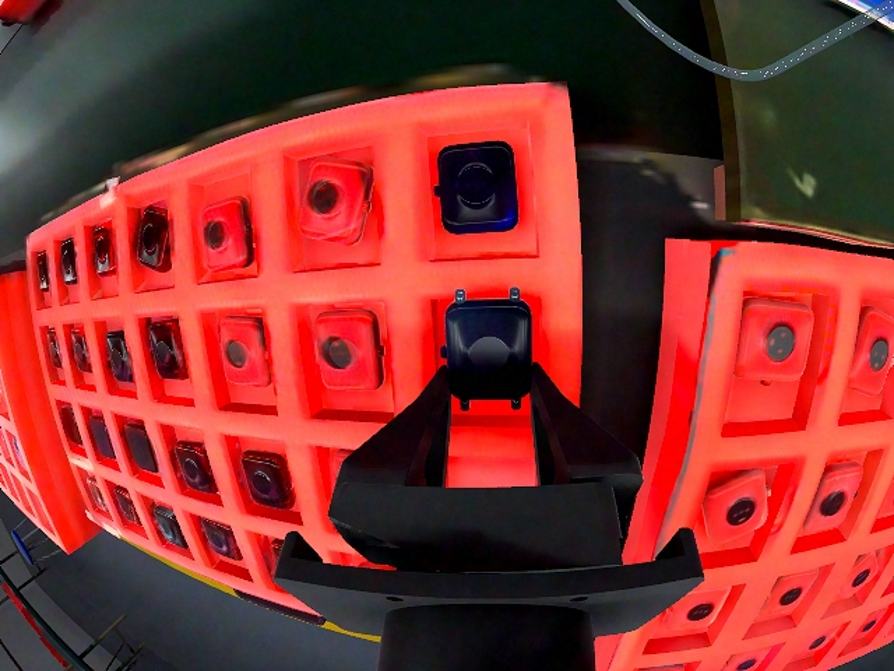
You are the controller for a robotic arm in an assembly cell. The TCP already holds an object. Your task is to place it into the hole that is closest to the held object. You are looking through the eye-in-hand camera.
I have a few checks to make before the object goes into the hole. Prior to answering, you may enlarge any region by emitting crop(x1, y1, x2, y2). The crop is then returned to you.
crop(330, 220, 620, 510)
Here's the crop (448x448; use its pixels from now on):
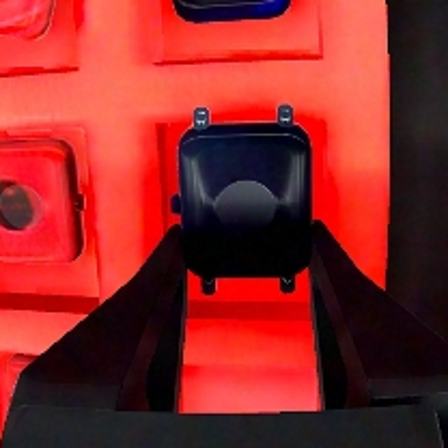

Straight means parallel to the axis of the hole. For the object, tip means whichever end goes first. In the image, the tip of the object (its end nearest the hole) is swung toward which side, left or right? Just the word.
left

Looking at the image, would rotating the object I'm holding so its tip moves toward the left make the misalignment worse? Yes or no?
Yes

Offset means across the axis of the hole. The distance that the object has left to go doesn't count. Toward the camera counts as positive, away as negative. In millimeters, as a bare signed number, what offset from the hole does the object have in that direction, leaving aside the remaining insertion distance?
11.1

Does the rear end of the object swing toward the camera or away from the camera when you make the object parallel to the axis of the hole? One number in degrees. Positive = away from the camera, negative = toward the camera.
2.0
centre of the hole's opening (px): (243, 225)
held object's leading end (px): (246, 197)
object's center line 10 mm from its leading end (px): (246, 208)
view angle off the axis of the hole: 18.1°
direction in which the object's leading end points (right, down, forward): [0.10, -0.22, 0.97]
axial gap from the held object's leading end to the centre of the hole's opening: 11.7 mm
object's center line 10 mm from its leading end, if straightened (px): (241, 207)
